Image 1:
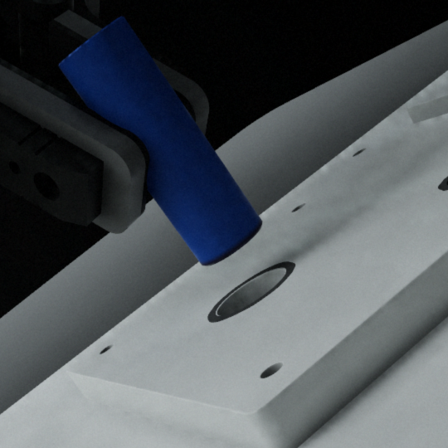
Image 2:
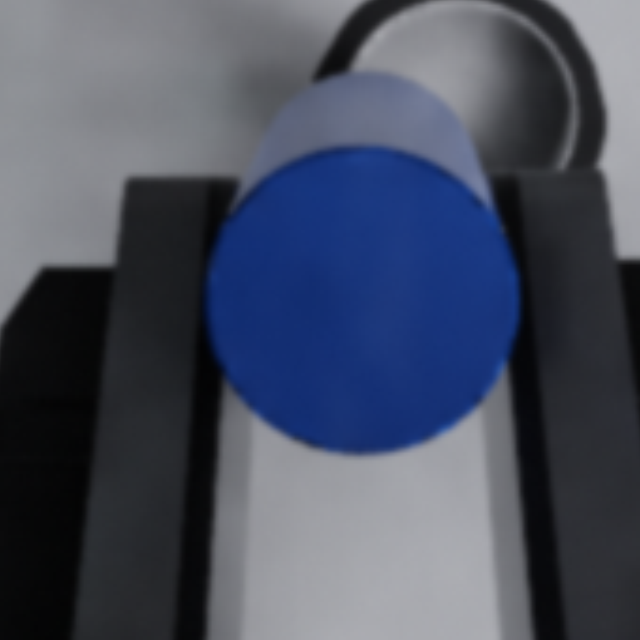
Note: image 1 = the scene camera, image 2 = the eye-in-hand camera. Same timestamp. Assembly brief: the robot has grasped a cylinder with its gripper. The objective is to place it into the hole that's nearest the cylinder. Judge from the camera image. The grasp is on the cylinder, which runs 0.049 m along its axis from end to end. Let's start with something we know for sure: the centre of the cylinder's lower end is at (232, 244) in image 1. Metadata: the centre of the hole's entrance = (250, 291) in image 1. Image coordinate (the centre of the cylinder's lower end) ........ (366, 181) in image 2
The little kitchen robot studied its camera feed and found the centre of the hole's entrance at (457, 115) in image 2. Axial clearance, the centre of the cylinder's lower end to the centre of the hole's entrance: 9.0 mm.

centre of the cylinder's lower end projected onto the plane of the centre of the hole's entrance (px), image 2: (372, 169)
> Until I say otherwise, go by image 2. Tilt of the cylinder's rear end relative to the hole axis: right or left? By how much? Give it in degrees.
3 degrees right
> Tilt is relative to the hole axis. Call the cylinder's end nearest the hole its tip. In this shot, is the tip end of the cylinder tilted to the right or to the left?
It's tilted to the left.
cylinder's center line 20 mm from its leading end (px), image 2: (364, 221)
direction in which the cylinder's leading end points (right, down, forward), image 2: [0.09, -0.12, 0.99]
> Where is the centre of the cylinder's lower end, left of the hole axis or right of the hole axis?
left
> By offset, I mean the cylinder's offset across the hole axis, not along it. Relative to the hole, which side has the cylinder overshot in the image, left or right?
Left
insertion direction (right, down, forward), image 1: [0.53, 0.77, 0.35]
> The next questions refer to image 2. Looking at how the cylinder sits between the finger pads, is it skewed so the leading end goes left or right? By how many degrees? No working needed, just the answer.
0 degrees
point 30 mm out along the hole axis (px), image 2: (450, 152)
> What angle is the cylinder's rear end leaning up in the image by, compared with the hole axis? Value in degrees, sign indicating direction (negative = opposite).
-1
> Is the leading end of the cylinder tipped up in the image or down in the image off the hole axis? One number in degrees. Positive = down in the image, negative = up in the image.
-1
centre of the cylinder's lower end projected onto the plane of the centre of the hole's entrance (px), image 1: (254, 279)
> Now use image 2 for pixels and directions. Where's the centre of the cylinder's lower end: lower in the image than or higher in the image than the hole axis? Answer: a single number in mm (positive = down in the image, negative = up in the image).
4.2
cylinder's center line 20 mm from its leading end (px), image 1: (177, 165)
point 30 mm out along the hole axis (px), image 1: (171, 167)
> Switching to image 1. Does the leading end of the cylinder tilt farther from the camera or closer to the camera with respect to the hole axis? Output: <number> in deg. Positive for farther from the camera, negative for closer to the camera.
1
